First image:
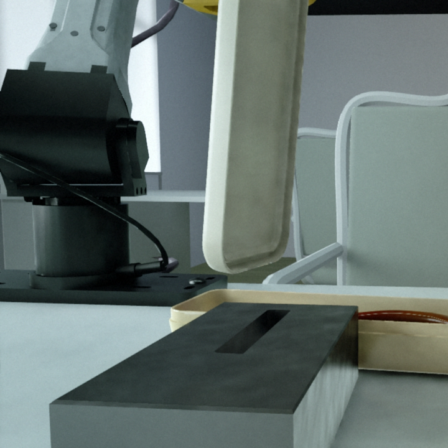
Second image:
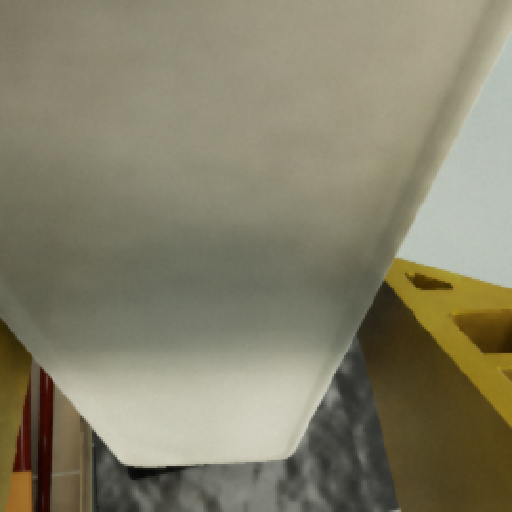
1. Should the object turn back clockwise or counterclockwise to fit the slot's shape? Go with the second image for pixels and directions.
counterclockwise
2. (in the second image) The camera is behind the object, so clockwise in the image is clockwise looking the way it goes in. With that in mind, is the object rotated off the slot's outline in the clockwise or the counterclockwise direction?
It's rotated off in the clockwise direction.
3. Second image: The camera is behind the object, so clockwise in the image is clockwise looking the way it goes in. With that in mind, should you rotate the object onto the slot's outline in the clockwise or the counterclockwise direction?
Rotate it in the counterclockwise direction.
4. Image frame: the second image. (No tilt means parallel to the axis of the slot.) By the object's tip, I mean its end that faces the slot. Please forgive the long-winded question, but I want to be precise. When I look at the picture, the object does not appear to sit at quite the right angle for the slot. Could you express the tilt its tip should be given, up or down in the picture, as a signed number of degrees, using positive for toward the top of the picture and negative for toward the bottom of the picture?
+5°
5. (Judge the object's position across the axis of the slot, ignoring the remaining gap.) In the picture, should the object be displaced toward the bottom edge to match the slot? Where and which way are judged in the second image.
No
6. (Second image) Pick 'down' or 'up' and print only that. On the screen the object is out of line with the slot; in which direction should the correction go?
up
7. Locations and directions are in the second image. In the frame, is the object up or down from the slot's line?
It's down from the line in the frame.
